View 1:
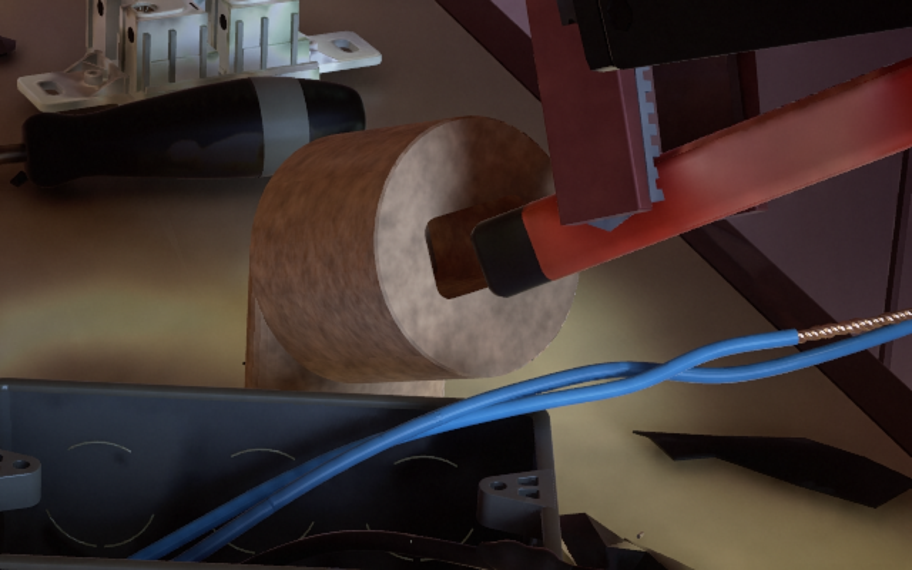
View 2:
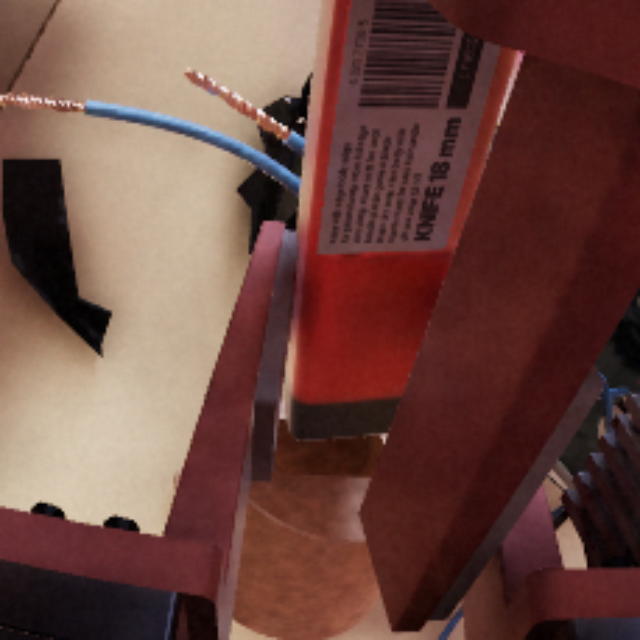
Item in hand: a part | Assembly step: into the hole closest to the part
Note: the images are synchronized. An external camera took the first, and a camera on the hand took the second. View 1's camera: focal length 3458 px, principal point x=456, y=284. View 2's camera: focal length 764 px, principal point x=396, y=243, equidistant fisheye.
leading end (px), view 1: x=513, y=252
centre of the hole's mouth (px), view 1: x=481, y=246
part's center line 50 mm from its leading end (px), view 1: x=708, y=177
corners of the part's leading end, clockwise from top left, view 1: x=462, y=231, x=537, y=204, x=563, y=273, x=489, y=301
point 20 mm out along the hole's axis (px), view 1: x=546, y=240
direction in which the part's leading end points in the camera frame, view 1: [-0.71, 0.27, 0.65]
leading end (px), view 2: x=342, y=412
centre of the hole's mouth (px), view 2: x=331, y=448
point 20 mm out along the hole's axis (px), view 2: x=358, y=383
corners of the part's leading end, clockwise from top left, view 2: x=282, y=389, x=389, y=381, x=403, y=435, x=291, y=445
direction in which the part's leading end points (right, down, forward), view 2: [-0.16, 0.72, 0.67]
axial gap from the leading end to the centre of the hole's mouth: 9.5 mm
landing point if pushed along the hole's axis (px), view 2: x=330, y=442
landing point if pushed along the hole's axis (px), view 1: x=483, y=255

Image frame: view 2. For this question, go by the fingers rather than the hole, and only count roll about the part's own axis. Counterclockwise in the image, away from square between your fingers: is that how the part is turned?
Yes

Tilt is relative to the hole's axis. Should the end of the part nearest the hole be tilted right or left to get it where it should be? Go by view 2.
left

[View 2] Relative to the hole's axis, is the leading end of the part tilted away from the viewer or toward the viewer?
away

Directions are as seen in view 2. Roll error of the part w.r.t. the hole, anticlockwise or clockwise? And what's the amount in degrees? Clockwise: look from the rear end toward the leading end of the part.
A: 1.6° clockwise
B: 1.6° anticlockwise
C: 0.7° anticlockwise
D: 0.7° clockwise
B

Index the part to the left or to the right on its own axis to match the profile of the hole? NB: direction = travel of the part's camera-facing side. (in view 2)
left

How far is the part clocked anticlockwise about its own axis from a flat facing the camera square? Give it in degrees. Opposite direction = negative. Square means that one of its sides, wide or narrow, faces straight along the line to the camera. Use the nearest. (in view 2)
19.2

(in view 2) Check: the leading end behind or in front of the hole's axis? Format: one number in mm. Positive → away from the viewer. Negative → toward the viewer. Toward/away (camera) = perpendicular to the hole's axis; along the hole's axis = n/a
1.6

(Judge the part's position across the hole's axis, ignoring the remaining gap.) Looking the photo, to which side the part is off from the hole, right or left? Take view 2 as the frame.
Left

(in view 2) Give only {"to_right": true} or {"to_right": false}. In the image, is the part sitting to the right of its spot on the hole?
{"to_right": false}
